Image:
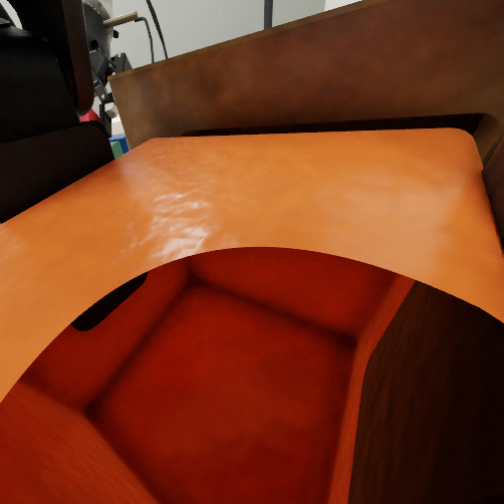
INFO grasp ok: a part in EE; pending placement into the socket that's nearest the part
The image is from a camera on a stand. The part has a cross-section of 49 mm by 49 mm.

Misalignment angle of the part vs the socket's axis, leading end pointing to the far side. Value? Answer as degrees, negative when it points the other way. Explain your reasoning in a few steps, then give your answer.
If it were straight, the part would be seen about 42° from end-on
It's seen about 45° from end-on
Its rear end leans 45 - 42 = 3° to the far side, so its leading end points to the near side
=> -3
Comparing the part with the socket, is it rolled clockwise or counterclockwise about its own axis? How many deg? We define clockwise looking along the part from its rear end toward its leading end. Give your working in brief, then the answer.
Across its leading end, its midline runs from [177, 223] to [392, 274]
Matched to the socket, that would run from [177, 223] to [393, 273]
So it's rolled about 0°
=> 0°
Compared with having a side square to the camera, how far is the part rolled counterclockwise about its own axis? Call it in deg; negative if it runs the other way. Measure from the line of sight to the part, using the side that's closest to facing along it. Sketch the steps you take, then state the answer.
Across its leading end, its midline runs from [177, 223] to [392, 274]
Square to the camera, that would run from [174, 194] to [362, 302]
So it's rolled about 23° counterclockwise
=> 23
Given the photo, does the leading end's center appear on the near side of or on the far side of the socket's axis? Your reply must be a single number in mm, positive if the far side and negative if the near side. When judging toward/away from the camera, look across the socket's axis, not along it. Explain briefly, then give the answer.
Leading end at [258, 242], socket at [277, 238]
Gap along the axis ≈ 5.9 mm
Pushed straight in, it lands at [267, 229]
Its miss has a component of 3.2 px to the near side
Scale that way ≈ 3.25 px/mm
Offset = 3.2 / 3.25 = 1.0 mm
=> -1.0
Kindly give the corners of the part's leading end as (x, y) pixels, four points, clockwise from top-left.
[152, 135], [479, 122], [354, 340], [192, 277]
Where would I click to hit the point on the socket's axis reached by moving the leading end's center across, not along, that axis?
[268, 252]
